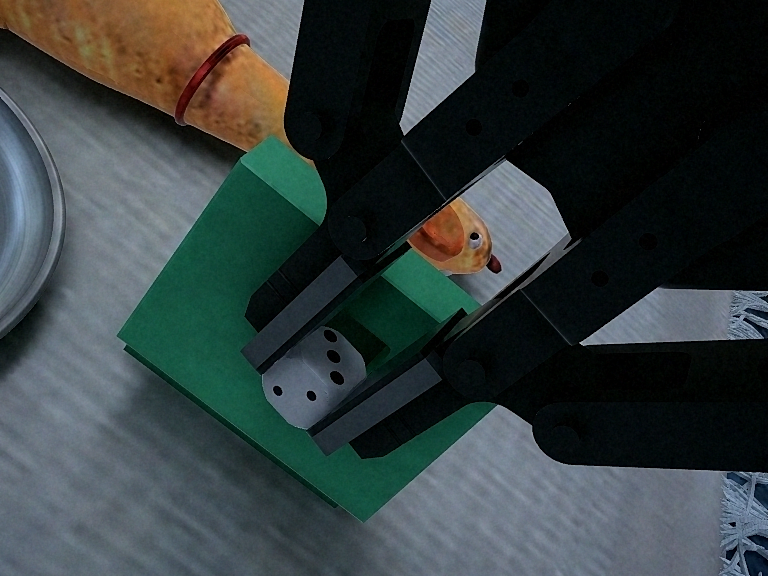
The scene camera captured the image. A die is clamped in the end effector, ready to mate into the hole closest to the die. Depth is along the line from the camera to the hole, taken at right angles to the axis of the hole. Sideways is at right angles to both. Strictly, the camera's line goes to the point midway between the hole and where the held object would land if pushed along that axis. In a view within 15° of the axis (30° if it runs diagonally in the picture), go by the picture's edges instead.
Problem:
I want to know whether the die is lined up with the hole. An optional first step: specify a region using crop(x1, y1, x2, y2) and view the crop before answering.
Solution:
crop(240, 180, 520, 460)
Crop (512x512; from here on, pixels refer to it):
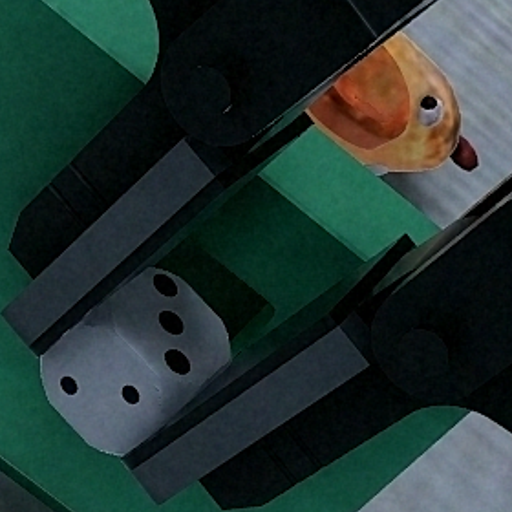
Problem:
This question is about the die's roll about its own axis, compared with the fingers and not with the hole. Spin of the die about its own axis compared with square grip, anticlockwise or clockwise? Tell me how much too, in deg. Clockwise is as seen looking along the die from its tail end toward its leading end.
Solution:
Anticlockwise, 7°
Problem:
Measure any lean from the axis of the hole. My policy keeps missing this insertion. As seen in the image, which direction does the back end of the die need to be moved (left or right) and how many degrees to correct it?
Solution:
Right, 15 degrees
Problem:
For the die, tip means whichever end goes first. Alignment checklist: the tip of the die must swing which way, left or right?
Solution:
left
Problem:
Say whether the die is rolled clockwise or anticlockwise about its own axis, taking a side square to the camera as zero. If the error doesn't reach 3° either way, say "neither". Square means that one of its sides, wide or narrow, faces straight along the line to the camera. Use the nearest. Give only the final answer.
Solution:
Anticlockwise
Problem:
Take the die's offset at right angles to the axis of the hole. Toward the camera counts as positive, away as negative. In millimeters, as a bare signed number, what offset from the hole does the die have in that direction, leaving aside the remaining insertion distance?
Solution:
3.6
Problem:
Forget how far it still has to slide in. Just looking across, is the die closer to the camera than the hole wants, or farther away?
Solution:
closer
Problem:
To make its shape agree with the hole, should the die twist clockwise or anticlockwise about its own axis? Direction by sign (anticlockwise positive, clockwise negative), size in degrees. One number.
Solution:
0
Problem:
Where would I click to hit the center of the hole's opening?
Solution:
(167, 310)
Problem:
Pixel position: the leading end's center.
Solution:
(170, 333)
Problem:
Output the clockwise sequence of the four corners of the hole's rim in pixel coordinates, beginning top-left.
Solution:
(148, 205), (280, 310), (185, 408), (58, 309)
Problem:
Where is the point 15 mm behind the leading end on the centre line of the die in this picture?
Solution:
(104, 386)
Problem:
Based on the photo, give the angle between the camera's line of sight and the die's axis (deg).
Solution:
40°
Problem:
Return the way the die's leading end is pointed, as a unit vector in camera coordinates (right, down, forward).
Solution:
[0.45, -0.32, 0.83]
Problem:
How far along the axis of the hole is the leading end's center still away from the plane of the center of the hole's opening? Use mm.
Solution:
9.5 mm
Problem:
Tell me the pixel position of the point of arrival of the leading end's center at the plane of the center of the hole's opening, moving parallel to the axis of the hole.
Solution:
(190, 296)
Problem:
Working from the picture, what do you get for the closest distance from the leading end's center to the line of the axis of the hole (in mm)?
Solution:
4.0 mm
